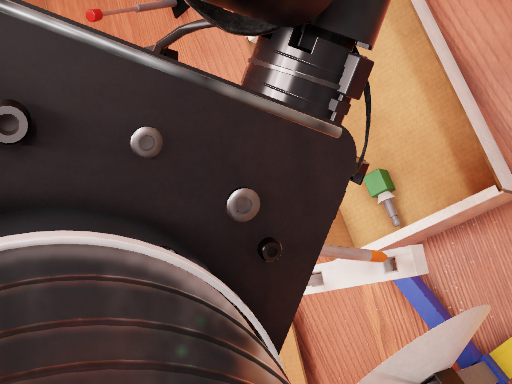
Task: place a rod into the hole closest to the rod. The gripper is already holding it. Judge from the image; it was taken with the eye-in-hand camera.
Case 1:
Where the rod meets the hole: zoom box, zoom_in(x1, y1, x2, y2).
zoom_in(330, 200, 430, 300)
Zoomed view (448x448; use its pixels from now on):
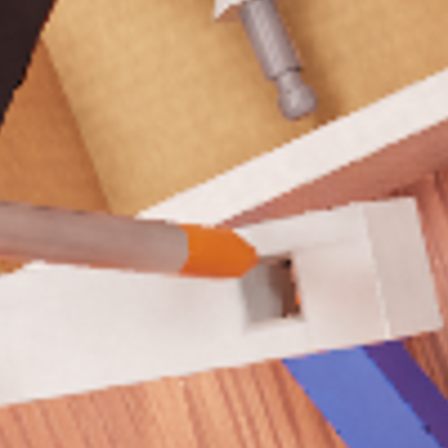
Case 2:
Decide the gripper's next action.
Swing the rod's rear end 6 deg down in the image and 8 deg towards the camera, pivoting on its leading end. Move the rod 3.7 mm down in the image. Then slide it straight in.
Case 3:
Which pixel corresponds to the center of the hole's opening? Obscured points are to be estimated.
(267, 292)
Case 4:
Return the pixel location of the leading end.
(249, 257)
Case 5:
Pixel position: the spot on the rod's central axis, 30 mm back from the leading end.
(66, 237)
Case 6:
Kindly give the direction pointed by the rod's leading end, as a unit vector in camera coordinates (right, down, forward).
[0.71, 0.14, 0.69]
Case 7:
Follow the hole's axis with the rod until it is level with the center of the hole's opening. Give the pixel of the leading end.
(267, 256)
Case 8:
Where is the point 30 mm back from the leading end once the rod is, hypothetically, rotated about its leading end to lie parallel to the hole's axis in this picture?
(107, 267)
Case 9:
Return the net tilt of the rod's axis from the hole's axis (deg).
10 deg
